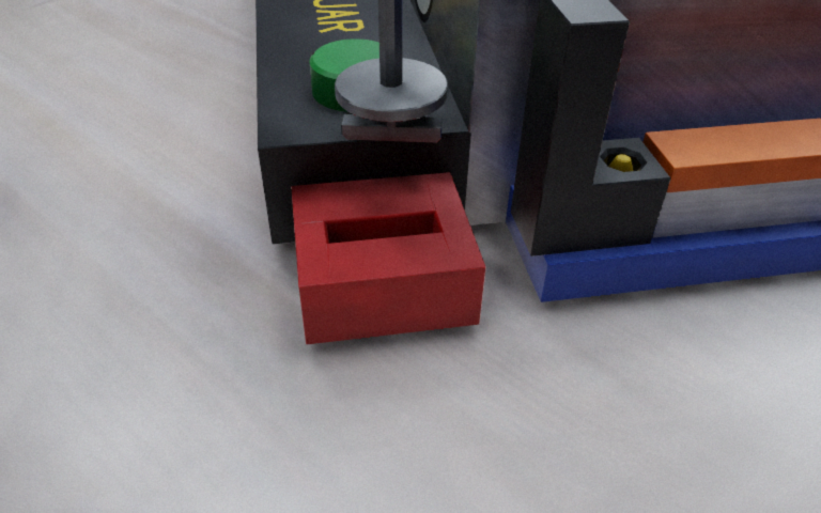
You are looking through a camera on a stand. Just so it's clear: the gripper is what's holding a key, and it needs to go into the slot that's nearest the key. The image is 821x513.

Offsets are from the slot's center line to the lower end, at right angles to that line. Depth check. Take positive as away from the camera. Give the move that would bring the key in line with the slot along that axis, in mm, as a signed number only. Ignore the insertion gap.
-16.2

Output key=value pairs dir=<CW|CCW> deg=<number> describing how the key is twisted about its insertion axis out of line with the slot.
dir=CW deg=13

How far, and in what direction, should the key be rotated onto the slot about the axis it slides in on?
13 degrees counterclockwise

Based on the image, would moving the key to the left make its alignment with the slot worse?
No

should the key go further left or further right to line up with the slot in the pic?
further left

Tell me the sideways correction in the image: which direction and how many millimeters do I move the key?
Left, 2.4 mm
